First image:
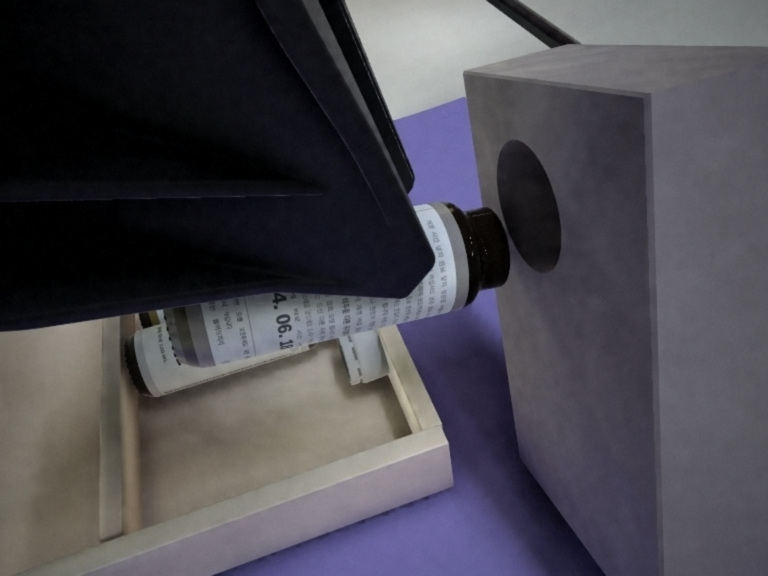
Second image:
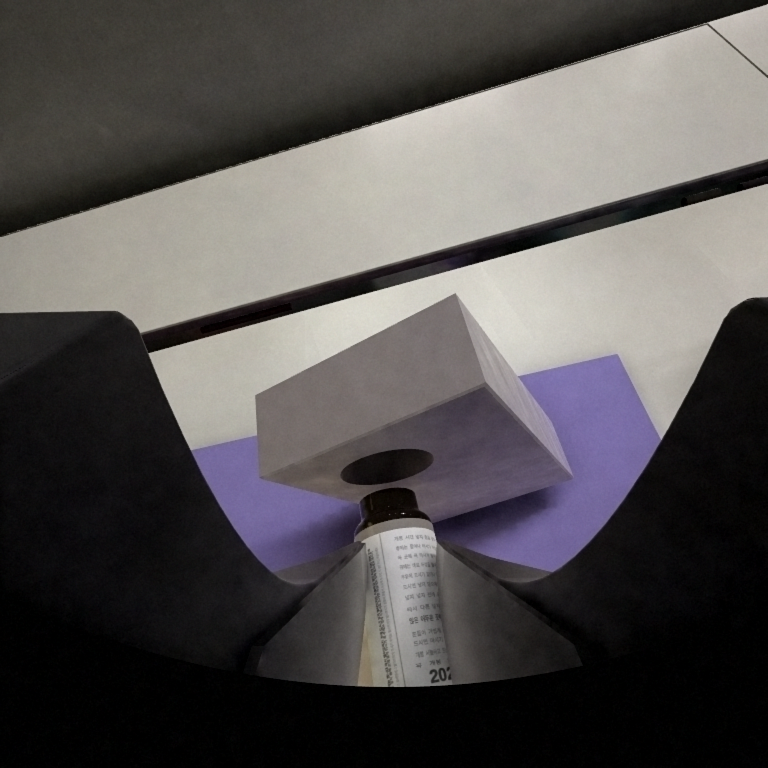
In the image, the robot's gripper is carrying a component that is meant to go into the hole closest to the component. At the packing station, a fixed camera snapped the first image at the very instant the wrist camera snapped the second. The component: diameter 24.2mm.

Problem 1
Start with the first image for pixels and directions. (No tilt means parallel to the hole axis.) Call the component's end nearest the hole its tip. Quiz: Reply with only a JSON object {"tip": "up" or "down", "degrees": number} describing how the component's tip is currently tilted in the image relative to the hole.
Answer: {"tip": "down", "degrees": 5}

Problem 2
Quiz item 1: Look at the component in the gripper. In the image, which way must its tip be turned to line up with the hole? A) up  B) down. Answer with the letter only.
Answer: A

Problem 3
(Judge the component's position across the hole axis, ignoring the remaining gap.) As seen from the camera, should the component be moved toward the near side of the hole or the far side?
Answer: near

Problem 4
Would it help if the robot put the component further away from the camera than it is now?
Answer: No

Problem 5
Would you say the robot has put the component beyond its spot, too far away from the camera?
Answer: Yes

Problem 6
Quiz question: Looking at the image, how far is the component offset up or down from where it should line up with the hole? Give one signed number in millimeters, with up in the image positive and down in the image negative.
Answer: -6.0 mm

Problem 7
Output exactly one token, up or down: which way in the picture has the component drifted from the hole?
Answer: down

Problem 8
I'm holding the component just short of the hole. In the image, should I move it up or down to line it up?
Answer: up

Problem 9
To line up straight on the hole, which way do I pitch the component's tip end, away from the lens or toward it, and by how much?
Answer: Toward the lens, 6°
